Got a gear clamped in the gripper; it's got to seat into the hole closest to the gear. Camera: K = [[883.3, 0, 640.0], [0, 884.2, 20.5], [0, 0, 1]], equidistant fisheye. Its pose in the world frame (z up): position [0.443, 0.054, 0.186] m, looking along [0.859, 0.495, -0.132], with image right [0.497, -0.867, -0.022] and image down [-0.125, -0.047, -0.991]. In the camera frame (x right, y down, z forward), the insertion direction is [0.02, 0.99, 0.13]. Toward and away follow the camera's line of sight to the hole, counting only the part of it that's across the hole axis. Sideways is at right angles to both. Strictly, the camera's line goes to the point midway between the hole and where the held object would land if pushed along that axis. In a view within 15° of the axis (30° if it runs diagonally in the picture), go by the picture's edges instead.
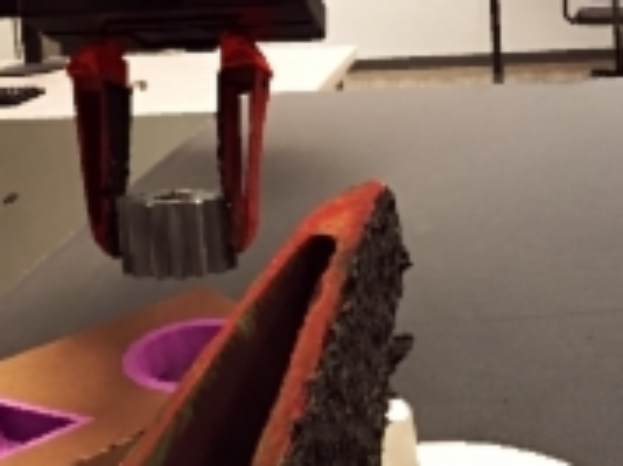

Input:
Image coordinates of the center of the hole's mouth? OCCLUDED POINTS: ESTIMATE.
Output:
x=196, y=352
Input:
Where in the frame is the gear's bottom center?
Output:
x=180, y=268
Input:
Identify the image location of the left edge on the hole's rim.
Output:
x=135, y=361
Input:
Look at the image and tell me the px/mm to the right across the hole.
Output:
2.6
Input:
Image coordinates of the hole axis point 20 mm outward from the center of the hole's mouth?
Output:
x=185, y=302
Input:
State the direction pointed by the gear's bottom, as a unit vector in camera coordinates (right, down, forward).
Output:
[0.04, 1.00, -0.06]
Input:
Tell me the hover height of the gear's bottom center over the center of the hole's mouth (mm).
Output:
33 mm
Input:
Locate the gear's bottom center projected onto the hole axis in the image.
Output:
x=179, y=268
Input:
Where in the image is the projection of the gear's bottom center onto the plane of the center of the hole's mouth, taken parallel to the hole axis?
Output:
x=197, y=352
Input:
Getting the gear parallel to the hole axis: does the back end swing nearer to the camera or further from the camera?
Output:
nearer
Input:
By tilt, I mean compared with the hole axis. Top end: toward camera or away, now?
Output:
away
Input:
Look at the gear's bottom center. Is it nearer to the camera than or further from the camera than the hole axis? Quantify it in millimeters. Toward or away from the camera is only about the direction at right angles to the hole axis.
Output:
Can't tell exactly from this view: probably between 8 mm nearer and 5 mm further. I'd look again from closer, or from another side.
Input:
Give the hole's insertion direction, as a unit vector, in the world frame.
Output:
[0.00, 0.00, -1.00]
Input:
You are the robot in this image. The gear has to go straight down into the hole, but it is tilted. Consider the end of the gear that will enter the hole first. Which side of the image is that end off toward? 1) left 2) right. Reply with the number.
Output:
1
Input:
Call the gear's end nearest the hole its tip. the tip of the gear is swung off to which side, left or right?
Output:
left
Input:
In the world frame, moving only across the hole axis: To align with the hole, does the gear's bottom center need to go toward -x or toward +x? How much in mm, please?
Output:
0 mm
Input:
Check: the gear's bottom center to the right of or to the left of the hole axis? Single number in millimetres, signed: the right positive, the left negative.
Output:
0
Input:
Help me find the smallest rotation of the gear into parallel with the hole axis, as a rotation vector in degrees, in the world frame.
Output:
[7, -9, 0]
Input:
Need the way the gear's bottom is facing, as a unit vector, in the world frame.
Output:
[-0.16, -0.12, -0.98]
